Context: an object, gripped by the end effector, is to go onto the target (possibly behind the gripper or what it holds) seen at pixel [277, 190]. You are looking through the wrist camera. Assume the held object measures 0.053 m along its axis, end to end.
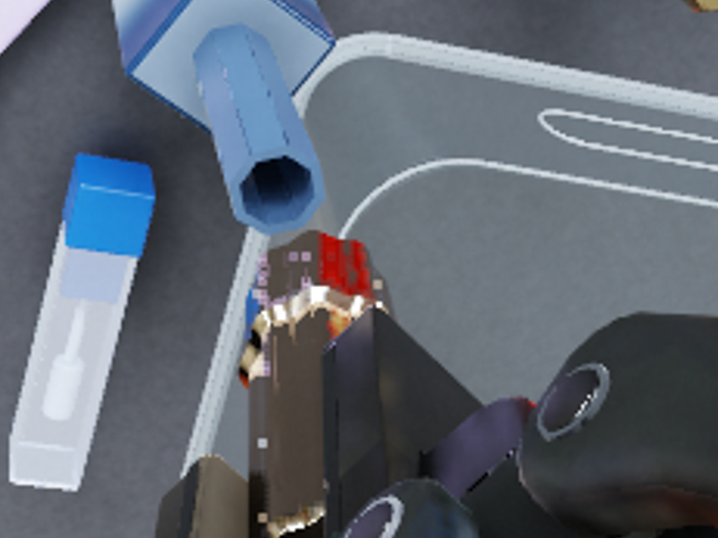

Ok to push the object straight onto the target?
No. Tilt the object's back end 6° right and 4° away from the camera, pivoting on its leading end. Then guide it straight on.
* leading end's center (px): [317, 295]
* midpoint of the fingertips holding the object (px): [340, 468]
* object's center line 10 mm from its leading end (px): [321, 337]
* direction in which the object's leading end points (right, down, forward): [-0.06, -0.27, 0.96]
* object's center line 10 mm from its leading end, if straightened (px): [332, 339]
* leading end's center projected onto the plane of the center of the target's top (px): [280, 189]
